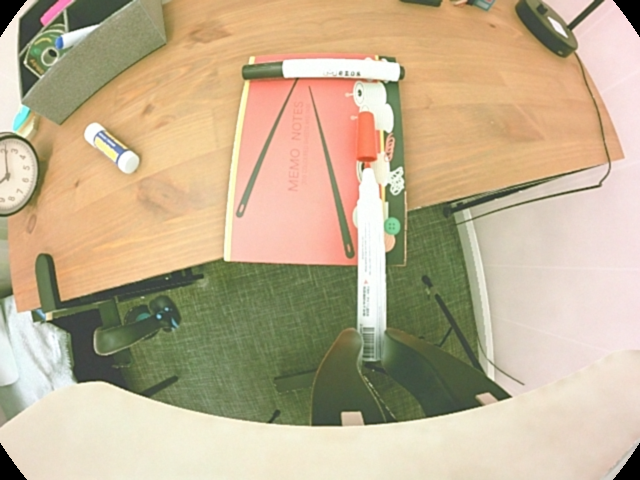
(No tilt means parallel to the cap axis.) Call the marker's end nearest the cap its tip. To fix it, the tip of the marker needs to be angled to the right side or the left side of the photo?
It needs to be angled to the right side.
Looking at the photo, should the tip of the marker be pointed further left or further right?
It should be pointed further right.
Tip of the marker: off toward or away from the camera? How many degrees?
Away, 15°
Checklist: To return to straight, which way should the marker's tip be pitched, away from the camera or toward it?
The tip should be pitched 15° toward the camera.
